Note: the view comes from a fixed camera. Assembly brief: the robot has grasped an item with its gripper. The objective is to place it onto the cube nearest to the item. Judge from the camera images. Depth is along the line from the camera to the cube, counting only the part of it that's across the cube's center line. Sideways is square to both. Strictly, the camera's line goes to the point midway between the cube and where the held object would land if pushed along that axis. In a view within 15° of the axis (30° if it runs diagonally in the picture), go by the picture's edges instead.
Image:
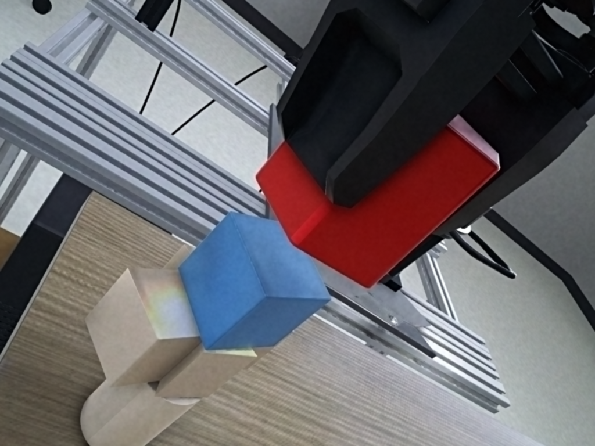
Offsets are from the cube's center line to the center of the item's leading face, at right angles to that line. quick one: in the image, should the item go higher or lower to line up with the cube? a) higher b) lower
a

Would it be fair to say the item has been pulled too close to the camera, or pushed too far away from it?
pulled

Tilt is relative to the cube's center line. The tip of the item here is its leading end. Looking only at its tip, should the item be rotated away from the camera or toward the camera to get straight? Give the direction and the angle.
Away from the camera, 2°

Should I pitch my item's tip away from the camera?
Yes.

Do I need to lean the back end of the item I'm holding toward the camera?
Yes.

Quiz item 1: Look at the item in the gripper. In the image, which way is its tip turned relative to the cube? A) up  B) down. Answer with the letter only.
B

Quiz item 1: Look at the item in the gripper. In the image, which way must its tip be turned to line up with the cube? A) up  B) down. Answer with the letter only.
A

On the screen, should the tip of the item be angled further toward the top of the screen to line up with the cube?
Yes
